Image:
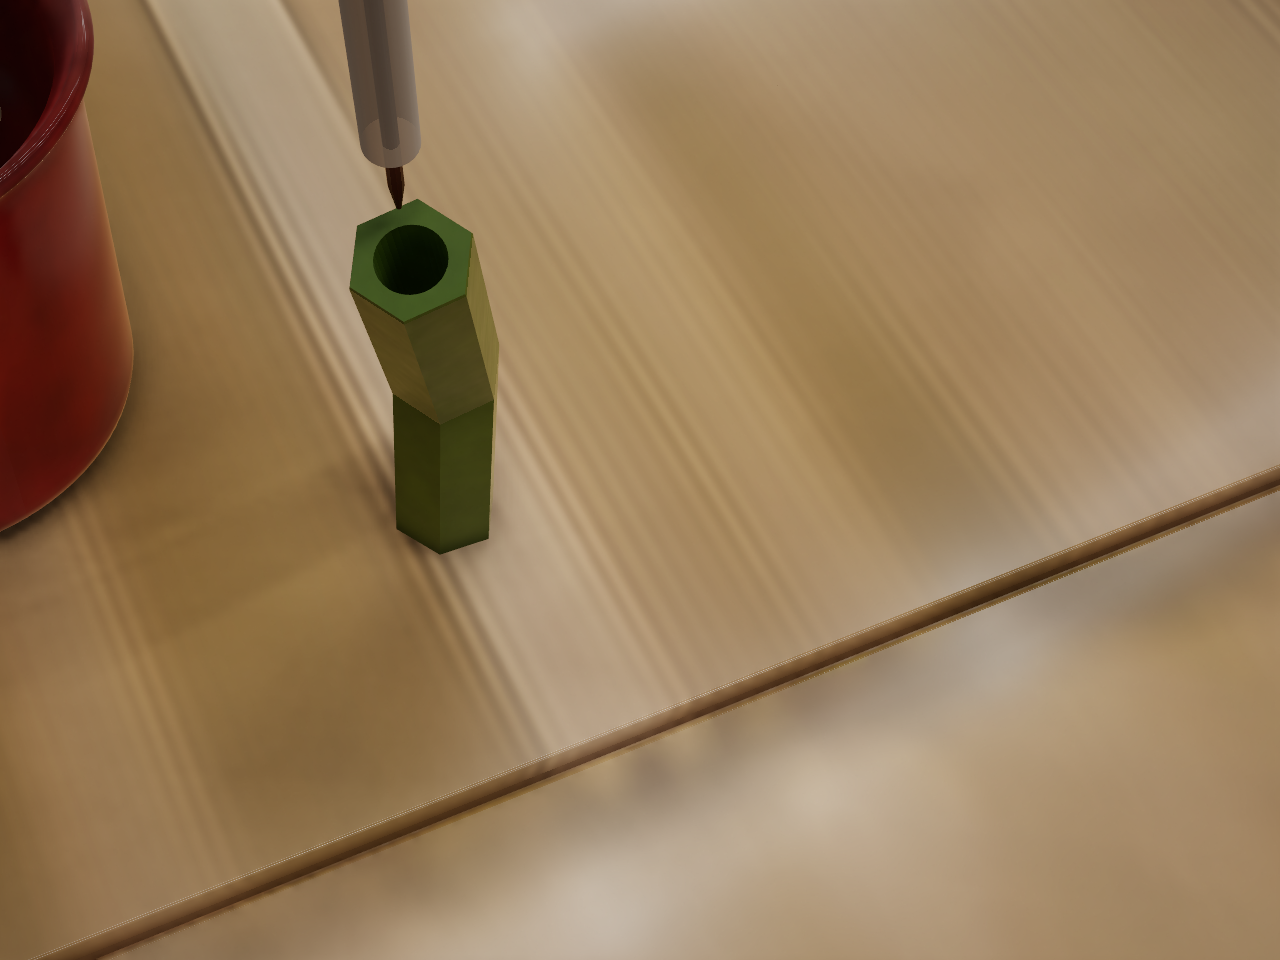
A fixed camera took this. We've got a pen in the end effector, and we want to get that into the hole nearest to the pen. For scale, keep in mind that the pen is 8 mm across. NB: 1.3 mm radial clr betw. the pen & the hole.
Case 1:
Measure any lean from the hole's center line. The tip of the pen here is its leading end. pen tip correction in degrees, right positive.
6

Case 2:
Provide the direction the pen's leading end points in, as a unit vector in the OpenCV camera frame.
[-0.05, 0.40, 0.91]

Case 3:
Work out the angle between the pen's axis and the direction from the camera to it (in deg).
32°

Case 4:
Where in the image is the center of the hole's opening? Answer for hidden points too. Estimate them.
(410, 259)

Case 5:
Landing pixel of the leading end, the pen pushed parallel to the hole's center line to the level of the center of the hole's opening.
(401, 214)

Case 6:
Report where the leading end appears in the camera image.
(398, 207)

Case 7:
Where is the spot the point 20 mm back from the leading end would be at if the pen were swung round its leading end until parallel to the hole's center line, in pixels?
(378, 142)

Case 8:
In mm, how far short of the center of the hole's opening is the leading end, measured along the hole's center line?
2.6 mm

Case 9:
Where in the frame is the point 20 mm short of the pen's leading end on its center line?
(388, 124)

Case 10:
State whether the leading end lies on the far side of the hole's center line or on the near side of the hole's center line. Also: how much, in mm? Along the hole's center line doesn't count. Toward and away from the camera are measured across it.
far side, 6.9 mm

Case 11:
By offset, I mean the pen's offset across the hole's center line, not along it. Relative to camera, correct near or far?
Near

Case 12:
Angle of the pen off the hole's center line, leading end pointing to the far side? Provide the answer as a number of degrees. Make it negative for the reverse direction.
-6

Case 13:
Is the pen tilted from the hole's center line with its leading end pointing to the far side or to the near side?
near side
